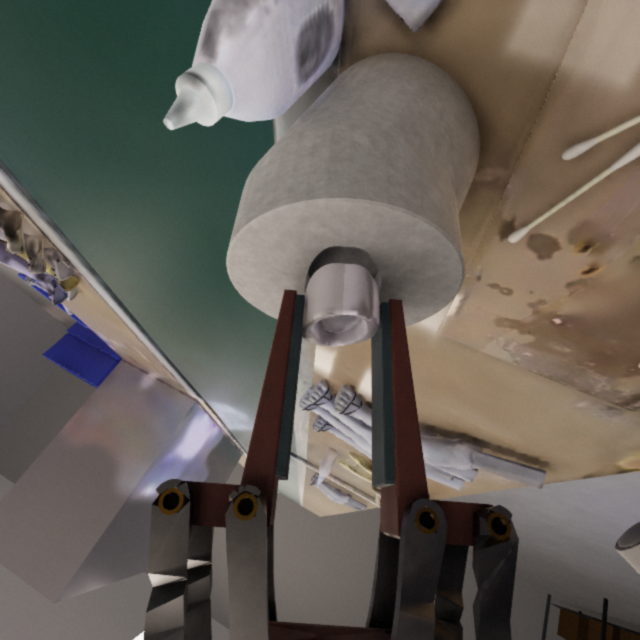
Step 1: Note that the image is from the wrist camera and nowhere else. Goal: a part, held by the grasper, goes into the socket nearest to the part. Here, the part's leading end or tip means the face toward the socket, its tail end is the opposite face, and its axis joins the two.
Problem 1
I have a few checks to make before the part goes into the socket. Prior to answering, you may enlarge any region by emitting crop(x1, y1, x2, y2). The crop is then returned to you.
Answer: crop(270, 210, 410, 350)
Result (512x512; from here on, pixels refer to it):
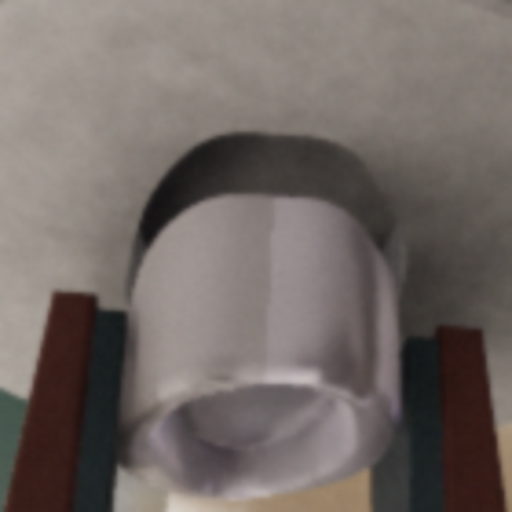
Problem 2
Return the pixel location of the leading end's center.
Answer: [259, 309]
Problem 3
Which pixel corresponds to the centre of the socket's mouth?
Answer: [262, 280]
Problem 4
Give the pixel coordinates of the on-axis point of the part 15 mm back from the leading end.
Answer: [252, 443]
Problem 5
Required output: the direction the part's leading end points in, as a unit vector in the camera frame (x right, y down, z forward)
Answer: [0.07, -0.93, 0.36]
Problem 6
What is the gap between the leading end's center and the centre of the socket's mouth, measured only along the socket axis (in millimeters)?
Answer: 3.7 mm
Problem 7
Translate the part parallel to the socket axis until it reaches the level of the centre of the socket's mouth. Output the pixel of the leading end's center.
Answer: [261, 279]
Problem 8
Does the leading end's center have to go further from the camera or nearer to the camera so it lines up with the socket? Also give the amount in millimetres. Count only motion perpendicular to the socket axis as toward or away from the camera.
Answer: further, 0.1 mm
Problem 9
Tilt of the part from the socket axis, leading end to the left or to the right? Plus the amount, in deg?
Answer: left, 1 degree
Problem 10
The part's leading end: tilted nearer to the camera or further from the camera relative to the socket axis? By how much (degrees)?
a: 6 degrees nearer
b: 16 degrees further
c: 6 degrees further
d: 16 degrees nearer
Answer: a
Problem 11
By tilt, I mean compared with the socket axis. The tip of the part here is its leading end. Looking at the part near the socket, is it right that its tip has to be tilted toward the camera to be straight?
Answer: No
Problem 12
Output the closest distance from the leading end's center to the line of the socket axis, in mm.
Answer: 0.2 mm
